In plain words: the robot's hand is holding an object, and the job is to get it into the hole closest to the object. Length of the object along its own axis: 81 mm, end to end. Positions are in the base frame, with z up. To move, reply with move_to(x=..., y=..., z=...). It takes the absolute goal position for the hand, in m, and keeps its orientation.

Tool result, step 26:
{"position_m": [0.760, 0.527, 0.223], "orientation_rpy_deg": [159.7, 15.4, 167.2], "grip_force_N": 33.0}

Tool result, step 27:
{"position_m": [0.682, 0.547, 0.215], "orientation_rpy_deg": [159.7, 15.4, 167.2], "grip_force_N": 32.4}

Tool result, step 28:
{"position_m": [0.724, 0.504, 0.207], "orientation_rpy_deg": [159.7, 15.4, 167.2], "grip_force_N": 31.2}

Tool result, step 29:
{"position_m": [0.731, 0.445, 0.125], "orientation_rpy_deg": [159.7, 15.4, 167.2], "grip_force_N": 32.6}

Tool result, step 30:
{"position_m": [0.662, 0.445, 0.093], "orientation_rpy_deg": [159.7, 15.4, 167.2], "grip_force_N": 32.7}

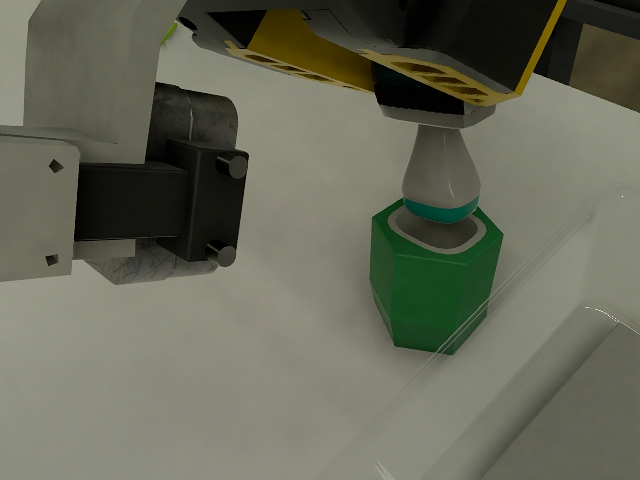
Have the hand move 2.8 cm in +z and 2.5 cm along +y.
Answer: move_to(x=0.662, y=0.470, z=0.121)
